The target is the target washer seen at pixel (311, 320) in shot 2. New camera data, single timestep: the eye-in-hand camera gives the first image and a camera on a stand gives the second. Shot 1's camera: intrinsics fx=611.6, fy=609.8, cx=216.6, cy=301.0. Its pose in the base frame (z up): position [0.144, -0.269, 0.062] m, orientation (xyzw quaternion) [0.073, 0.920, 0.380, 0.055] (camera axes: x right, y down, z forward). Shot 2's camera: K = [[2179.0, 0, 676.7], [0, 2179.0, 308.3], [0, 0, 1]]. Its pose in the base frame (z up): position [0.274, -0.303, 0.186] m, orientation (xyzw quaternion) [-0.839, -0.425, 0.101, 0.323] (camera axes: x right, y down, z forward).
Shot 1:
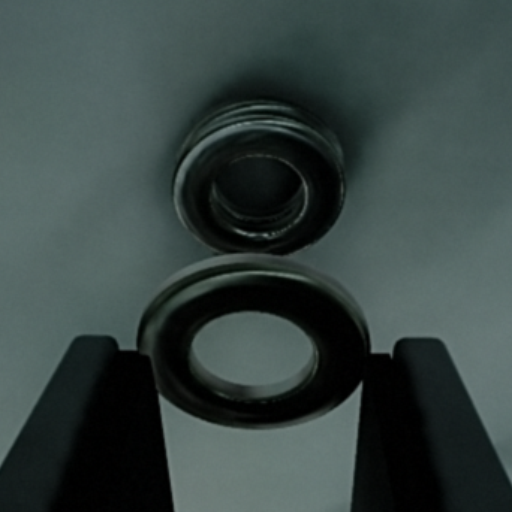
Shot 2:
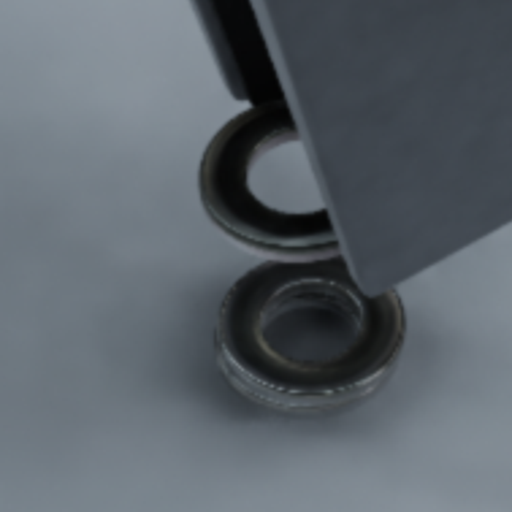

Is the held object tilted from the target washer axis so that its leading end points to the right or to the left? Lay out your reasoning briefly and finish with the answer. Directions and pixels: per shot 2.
Leading end at (302, 182)
10 mm back along its center line: (293, 115)
If it were straight, that would be at (299, 110)
The difference has a component of 6.5 px to the left
At about 10.86 px/mm, that's 6.5 / 10.86 = 0.6 mm
Its rear end leans asin(0.6 / 10) = 3° that way, so its leading end points to the right
Answer: right

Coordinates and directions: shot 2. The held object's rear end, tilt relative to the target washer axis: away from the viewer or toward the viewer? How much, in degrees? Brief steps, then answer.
Leading end at (302, 182)
10 mm back along its center line: (293, 115)
If it were straight, that would be at (299, 110)
The difference has a component of 4.0 px toward the viewer
At about 7.72 px/mm, that's 4.0 / 7.72 = 0.5 mm
Its rear end leans asin(0.5 / 10) = 3° that way, so its leading end points away from the viewer
Answer: toward, 3°

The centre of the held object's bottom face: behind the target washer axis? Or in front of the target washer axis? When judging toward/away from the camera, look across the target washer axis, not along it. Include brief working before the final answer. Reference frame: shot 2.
Shot 2: leading end at (302, 182), target washer at (311, 320)
Shot 1: leading end at (252, 343), target washer at (258, 198)
Let g be the gap along the axis, d the offset away from shot 2's camera, and s the offset to the right in shot 2
s ≈ -0.4 mm
In shot 2 it looks 13.4 mm out along the axis: 0.63 g + 0.78 d = 13.4
In shot 1 it looks -0.5 mm across the axis (right is positive): 0.92 d - 0.4 s = -0.5
Solving: g = 22.2 mm, d = -0.7 mm
Answer: in front
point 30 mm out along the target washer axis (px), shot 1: (258, 423)
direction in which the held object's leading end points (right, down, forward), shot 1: [0.07, -0.65, 0.75]
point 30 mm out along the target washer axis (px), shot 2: (304, 122)
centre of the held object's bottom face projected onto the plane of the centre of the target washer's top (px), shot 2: (308, 325)
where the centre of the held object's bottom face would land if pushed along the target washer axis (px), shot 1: (253, 193)

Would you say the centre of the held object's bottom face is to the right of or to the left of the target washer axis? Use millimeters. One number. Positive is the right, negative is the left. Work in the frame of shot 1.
-0.5

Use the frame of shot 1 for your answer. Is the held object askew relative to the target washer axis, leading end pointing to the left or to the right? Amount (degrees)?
right, 1°
